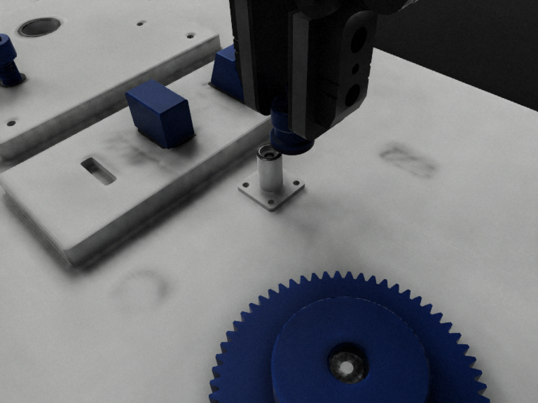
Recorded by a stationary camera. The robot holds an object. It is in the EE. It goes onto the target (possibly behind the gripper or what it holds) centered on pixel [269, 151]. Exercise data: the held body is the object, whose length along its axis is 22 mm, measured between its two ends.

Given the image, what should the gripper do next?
Move the object 7.6 mm left and 2.1 mm towards the camera. Then guide it straight on.
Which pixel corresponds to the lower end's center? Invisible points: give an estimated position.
(292, 141)
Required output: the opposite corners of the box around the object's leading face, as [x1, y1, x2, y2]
[270, 128, 314, 156]
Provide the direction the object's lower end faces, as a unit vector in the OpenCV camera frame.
[0.03, 0.69, 0.72]
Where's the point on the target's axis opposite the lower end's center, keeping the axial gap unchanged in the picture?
(268, 146)
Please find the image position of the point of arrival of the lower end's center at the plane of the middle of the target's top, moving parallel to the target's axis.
(292, 146)
